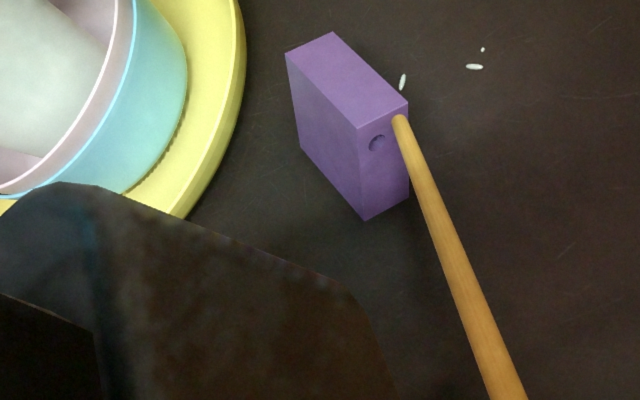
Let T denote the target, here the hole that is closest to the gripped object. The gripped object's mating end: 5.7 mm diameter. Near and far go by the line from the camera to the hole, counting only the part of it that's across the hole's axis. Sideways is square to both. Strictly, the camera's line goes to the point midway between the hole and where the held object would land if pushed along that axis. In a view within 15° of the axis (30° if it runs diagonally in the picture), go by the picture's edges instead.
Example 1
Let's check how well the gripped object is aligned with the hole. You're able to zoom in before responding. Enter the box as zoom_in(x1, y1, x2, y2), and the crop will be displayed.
zoom_in(340, 30, 490, 180)
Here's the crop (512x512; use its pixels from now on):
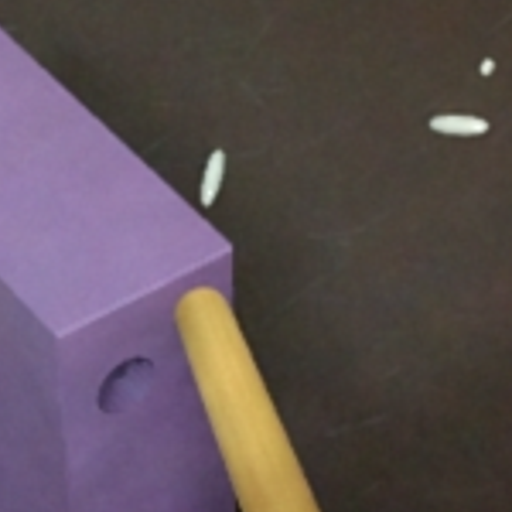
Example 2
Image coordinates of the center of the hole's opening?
(126, 385)
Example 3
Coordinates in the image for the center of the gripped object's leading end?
(198, 305)
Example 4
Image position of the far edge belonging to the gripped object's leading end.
(212, 323)
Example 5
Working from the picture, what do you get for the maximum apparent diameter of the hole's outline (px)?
71 px
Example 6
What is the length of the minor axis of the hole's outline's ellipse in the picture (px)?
42 px
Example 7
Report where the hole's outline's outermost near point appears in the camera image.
(111, 370)
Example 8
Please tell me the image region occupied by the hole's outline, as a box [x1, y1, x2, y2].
[96, 356, 155, 414]
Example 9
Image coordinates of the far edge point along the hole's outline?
(141, 399)
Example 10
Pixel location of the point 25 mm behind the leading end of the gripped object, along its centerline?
(263, 469)
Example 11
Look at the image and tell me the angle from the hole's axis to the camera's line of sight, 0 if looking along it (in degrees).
54 degrees
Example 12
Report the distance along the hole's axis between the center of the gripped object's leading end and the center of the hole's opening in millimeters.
1.2 mm
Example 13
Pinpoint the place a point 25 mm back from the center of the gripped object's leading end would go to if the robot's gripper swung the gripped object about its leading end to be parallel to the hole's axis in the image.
(364, 467)
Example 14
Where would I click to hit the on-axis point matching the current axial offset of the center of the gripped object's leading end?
(133, 393)
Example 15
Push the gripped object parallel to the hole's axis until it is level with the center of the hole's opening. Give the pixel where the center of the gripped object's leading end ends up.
(191, 298)
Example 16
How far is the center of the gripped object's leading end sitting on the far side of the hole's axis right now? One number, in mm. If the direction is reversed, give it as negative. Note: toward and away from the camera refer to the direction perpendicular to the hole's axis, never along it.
-2.5
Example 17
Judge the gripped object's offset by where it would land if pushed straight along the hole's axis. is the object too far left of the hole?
no
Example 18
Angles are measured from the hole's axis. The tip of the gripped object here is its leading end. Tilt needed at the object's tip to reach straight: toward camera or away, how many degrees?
Toward, 19°
